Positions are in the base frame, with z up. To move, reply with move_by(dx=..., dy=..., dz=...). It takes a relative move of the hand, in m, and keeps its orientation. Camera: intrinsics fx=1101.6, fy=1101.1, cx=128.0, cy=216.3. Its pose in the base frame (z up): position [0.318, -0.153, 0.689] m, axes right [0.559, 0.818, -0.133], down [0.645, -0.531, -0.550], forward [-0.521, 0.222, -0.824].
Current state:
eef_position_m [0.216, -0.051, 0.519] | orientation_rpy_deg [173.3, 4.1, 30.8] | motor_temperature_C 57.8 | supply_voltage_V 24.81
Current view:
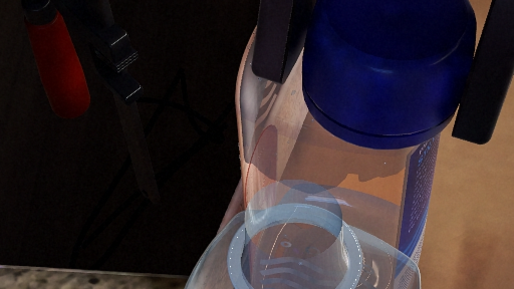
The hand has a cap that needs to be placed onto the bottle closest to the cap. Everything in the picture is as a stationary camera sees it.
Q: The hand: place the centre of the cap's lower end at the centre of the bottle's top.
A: move_by(dx=-0.012, dy=-0.013, dz=-0.046)

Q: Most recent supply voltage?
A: 24.81 V
